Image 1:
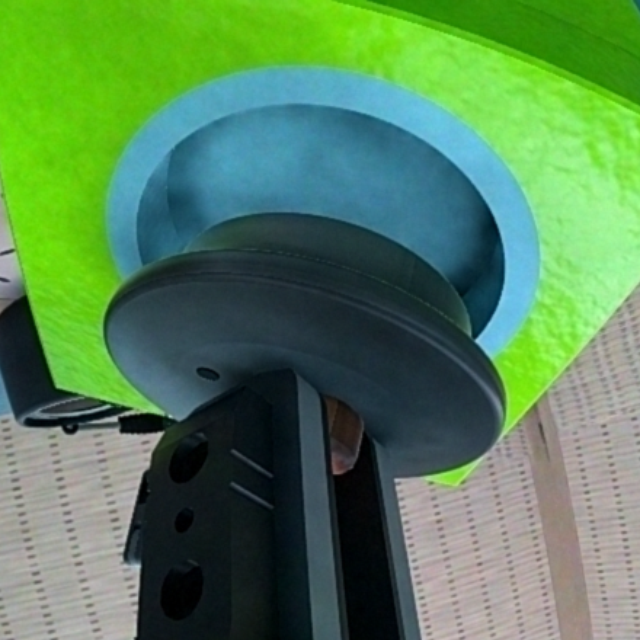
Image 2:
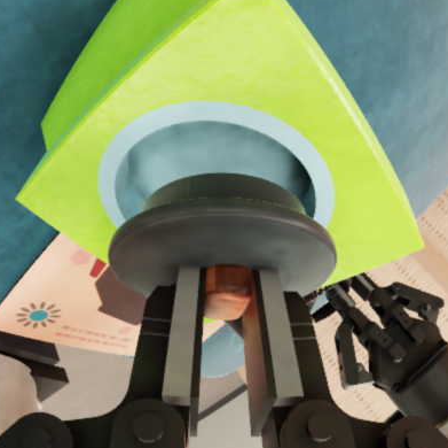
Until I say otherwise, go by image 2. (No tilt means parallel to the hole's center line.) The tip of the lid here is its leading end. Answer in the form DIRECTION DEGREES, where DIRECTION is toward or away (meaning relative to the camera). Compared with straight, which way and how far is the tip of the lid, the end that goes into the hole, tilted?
toward 8.5

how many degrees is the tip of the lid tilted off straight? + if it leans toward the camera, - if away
+8.5°

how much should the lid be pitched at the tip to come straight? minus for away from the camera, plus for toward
-8.5°

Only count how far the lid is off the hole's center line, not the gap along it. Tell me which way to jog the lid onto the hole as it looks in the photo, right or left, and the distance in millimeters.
Left, 4 millimeters

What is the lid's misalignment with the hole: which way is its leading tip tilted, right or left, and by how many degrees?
Left, 5.4 degrees

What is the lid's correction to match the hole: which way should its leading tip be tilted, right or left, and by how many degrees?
Right, 5.4 degrees
